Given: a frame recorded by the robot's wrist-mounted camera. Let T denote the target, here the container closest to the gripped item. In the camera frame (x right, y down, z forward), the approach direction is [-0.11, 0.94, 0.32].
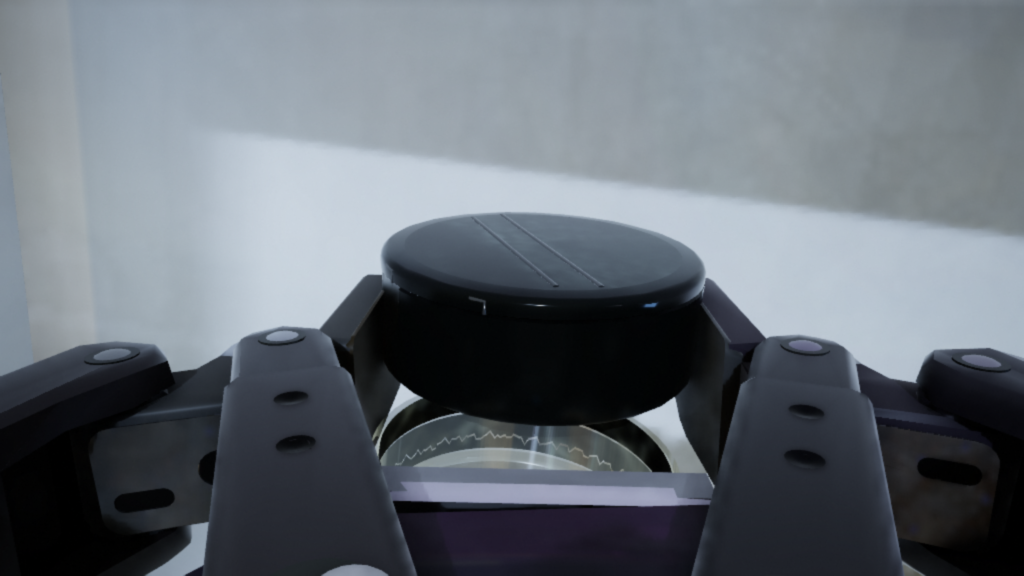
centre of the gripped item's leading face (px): (536, 350)
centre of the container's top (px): (526, 451)
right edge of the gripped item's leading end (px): (690, 362)
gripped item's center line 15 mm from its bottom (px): (541, 270)
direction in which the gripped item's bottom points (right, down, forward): [-0.04, 0.95, 0.32]
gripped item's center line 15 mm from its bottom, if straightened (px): (546, 271)
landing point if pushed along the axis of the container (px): (530, 394)
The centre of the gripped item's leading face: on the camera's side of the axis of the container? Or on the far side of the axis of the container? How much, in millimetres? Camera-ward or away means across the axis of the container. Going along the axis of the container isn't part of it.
far side, 19.5 mm
